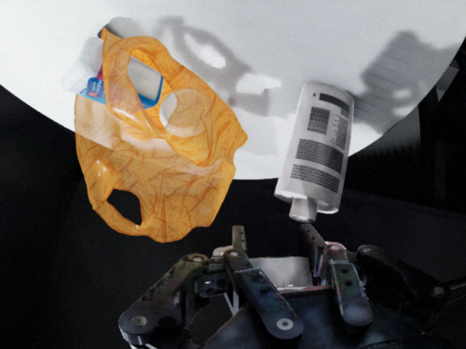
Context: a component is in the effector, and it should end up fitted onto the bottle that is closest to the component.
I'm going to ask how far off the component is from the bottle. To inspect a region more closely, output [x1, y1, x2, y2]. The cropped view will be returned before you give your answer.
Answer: [220, 200, 330, 310]
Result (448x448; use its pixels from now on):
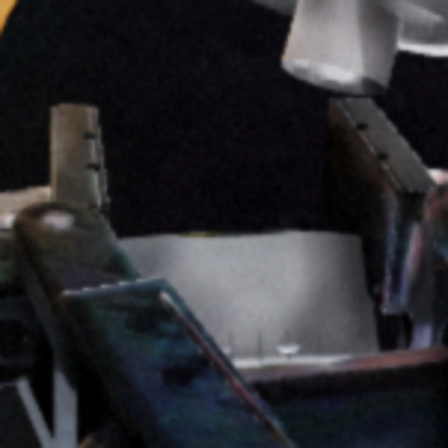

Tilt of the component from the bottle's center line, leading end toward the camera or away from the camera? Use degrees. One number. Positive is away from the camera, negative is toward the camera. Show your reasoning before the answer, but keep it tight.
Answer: If it were straight, the component would be seen about 90° from end-on
It's seen about 75° from end-on
Its tail end leans 90 - 75 = 15° toward the camera, so its leading end points away from the camera
Final answer: 15

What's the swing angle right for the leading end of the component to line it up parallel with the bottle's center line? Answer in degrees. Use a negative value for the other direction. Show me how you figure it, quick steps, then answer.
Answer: Leading end at (223, 256)
10 mm back along its center line: (226, 315)
If it were straight, that would be at (204, 314)
The difference has a component of 21.8 px right
At about 6.2 px/mm, that's 21.8 / 6.2 = 3.5 mm
Its tail end leans asin(3.5 / 10) = 20° that way, so its leading end points left
Final answer: 20
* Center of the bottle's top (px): (333, 78)
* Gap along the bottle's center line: 32.6 mm
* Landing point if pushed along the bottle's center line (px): (281, 68)
